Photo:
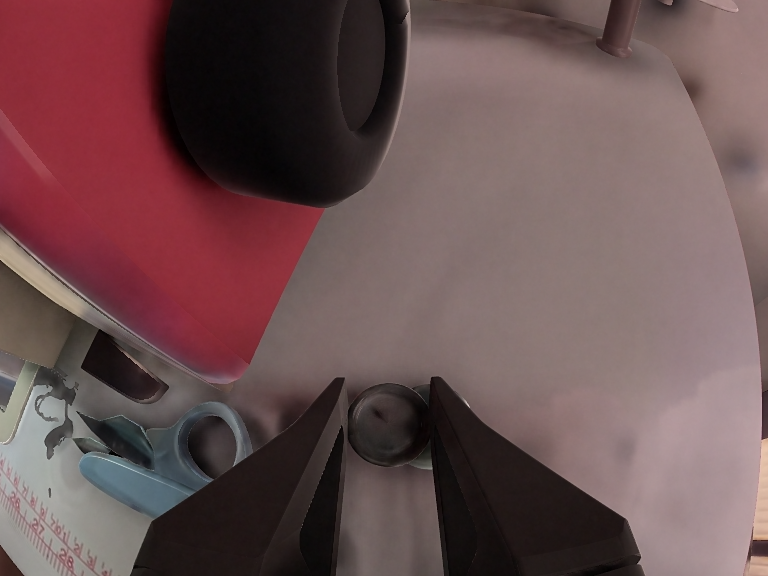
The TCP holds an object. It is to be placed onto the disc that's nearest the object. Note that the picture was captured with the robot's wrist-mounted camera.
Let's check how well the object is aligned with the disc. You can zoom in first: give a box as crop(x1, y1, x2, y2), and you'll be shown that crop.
crop(260, 256, 580, 576)
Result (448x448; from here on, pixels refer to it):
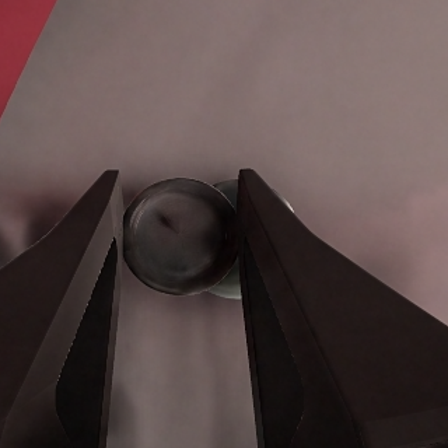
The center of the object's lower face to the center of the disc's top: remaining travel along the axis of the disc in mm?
Unclear from nearly end-on: about 3 to 17 mm. A side view would settle it.
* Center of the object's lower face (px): (180, 237)
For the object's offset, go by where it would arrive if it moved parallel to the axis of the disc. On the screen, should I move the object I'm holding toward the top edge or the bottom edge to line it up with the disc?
top
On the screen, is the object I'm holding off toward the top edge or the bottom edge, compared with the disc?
bottom
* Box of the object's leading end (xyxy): [120, 180, 240, 296]
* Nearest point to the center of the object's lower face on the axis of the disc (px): (239, 230)
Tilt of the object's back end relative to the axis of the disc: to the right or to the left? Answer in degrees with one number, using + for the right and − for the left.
4
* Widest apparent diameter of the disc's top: 123 px
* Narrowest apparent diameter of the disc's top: 117 px
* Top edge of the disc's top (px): (236, 178)
